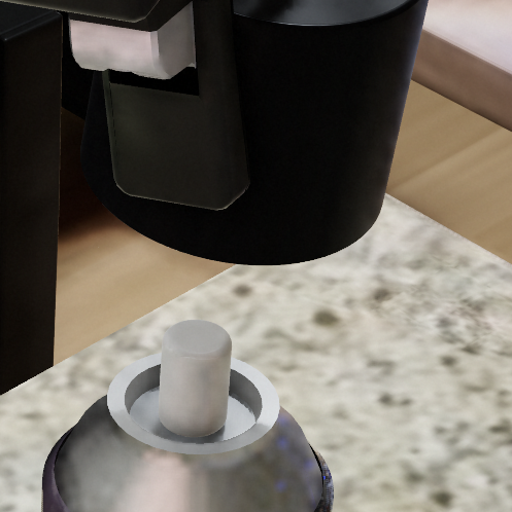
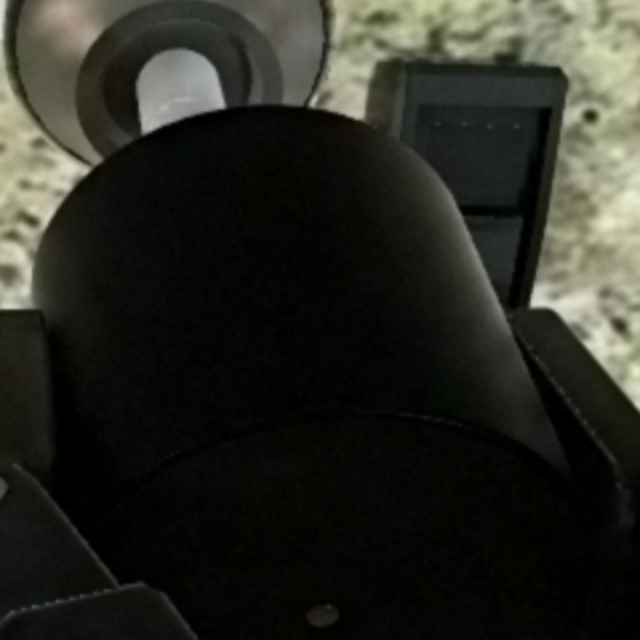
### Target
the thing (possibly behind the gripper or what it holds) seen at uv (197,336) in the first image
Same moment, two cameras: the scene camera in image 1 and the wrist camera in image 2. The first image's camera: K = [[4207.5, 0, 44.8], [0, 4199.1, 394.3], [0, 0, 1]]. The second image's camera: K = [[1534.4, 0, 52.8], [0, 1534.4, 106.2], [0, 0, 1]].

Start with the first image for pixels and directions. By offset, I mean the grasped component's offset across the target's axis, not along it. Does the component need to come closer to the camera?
Yes.
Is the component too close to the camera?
No.
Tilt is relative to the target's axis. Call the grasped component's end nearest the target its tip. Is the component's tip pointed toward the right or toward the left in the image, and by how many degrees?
Toward the left, 6°
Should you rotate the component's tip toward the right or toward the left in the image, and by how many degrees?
Toward the right, 6°
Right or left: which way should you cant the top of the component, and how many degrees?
Left, 6 degrees
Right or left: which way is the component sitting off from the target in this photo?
right
